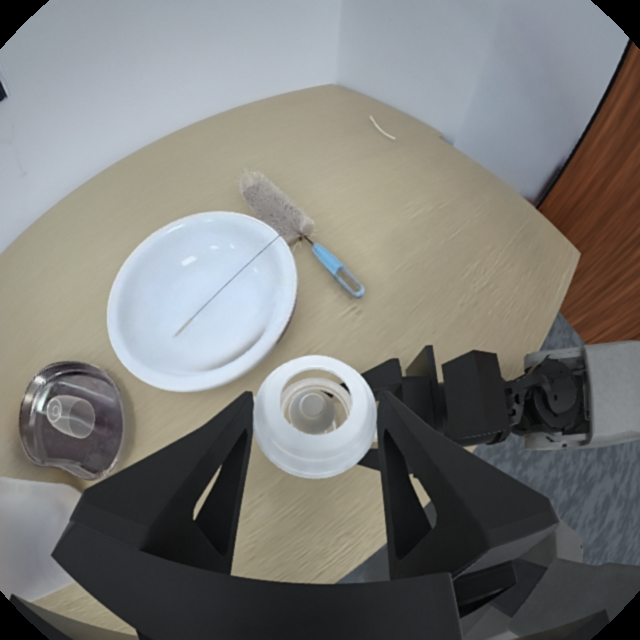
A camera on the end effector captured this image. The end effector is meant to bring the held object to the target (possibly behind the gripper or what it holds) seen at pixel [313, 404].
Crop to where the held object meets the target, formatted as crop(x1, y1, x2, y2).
crop(200, 360, 390, 550)
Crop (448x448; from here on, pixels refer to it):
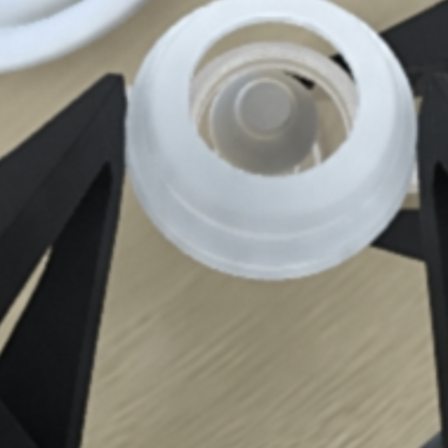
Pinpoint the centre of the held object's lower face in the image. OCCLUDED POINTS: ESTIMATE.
[270, 135]
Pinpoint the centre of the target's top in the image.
[266, 104]
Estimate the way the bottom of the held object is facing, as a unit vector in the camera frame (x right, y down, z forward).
[-0.04, 0.57, 0.82]
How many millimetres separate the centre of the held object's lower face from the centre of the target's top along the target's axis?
Hard to tell when looking along the axis: roughly 3 to 17 mm. A side view would help.
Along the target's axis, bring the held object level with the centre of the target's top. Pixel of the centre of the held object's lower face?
[269, 142]
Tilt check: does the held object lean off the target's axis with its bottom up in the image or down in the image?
Down
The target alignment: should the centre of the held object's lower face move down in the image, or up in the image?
Up
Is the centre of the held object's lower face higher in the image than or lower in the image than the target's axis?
Lower
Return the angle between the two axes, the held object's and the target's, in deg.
8
